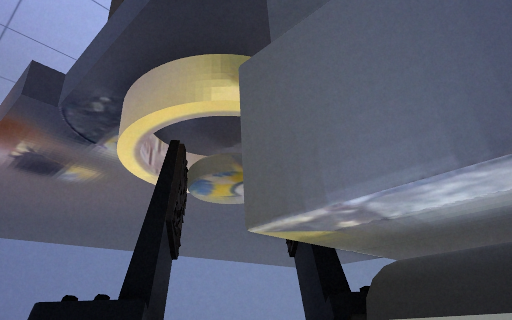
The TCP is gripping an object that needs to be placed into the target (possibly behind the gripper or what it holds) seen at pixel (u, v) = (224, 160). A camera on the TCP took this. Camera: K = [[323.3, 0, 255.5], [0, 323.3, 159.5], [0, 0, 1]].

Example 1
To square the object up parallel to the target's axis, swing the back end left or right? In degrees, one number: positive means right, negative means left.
1
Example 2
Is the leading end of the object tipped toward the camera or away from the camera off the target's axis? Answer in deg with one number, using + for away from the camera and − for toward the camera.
-1
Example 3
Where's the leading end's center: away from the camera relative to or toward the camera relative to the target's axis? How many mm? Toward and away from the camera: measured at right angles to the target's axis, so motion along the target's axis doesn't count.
away, 1.2 mm
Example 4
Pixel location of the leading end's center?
x=232, y=170
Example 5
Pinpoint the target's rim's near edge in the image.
x=222, y=115
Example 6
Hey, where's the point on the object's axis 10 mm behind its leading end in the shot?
x=232, y=189
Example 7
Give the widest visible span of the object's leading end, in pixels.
86 px
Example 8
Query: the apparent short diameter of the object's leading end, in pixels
34 px
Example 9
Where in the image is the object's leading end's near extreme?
x=232, y=150
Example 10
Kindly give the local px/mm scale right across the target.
2.0
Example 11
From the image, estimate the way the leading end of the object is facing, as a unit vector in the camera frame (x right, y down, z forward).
[-0.04, -0.90, 0.43]
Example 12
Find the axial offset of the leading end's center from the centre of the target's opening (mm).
4.9 mm
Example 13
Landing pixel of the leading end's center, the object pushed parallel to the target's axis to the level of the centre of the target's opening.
x=232, y=161
